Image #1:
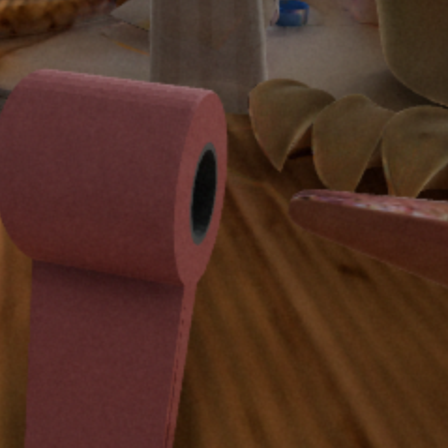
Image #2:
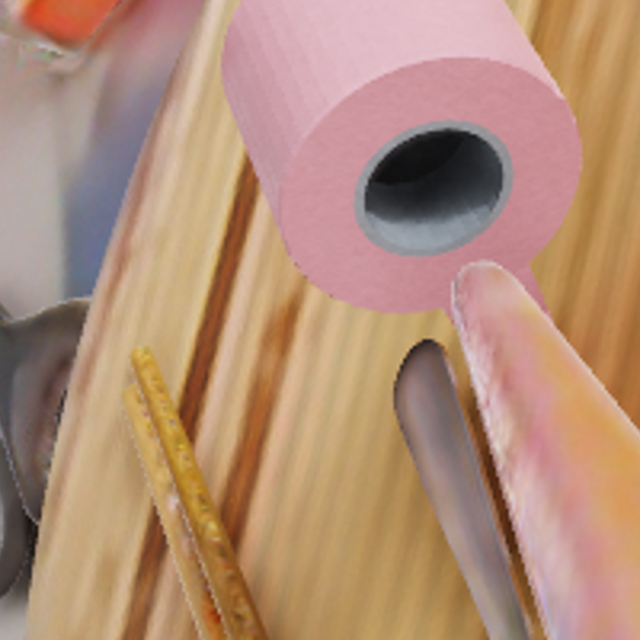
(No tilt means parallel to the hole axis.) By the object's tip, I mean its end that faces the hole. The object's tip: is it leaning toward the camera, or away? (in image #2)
toward
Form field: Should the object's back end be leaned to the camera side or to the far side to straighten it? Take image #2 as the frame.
The back end should be leaned 5° to the camera side.
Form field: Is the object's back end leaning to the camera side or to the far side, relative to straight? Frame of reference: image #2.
The back end leans 5° to the far side.
